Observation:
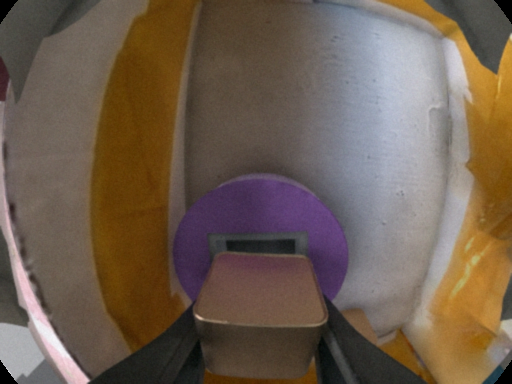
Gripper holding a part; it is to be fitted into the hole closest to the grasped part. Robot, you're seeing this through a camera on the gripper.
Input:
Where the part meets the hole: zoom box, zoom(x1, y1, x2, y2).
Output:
zoom(180, 170, 390, 380)
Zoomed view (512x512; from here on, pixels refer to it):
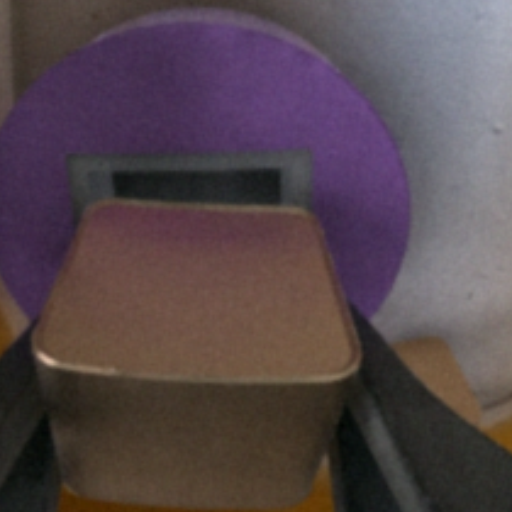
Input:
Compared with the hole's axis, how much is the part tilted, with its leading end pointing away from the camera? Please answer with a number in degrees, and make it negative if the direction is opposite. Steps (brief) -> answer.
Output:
If it were straight, the part would be seen about 35° from end-on
It's seen about 39° from end-on
Its tail end leans 39 - 35 = 4° farther from the camera, so its leading end points closer to the camera
Answer: -4
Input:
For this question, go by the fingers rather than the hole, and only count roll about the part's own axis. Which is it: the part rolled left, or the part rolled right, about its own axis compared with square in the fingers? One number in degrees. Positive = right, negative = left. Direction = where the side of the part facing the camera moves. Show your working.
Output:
Across its leading end, its midline runs from (103, 270) to (293, 280)
Square in the fingers, that would run from (104, 274) to (294, 276)
So it's rolled about 3° right
Answer: 3
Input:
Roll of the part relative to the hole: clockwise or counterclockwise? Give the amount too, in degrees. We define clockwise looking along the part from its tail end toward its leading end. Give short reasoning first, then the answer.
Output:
Across its leading end, its midline runs from (103, 270) to (293, 280)
Matched to the hole, that would run from (104, 277) to (294, 273)
So it's rolled about 5° clockwise
Answer: 5° clockwise
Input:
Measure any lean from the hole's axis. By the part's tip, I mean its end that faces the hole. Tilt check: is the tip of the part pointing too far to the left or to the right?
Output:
left
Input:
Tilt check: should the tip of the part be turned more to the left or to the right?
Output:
right
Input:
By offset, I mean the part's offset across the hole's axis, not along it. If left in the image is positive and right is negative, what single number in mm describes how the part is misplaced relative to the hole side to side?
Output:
-2.3 mm
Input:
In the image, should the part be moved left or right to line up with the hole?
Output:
Left
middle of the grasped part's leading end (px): (198, 277)
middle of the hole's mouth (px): (191, 247)
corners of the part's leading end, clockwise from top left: (100, 194), (306, 203), (281, 341), (108, 332)
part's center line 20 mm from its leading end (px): (195, 341)
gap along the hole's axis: 12.2 mm
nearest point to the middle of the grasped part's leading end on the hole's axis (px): (188, 276)
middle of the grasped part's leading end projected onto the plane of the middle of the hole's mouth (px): (201, 249)
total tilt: 4°
